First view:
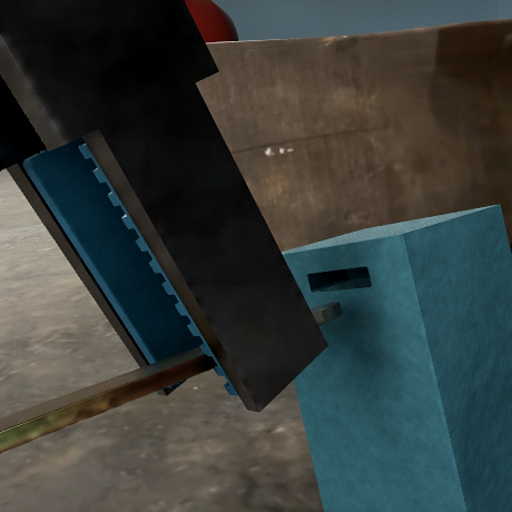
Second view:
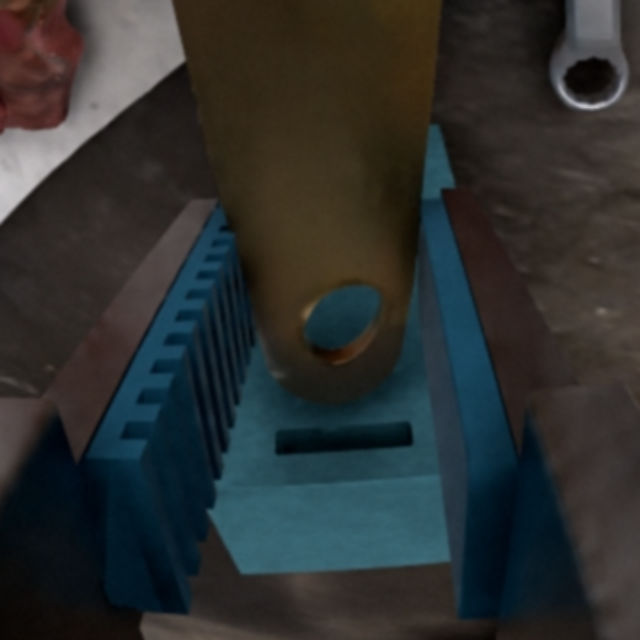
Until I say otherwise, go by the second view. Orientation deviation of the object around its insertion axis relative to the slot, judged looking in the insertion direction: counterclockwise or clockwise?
counterclockwise
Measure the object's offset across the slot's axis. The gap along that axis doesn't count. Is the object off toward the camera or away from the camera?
away from the camera
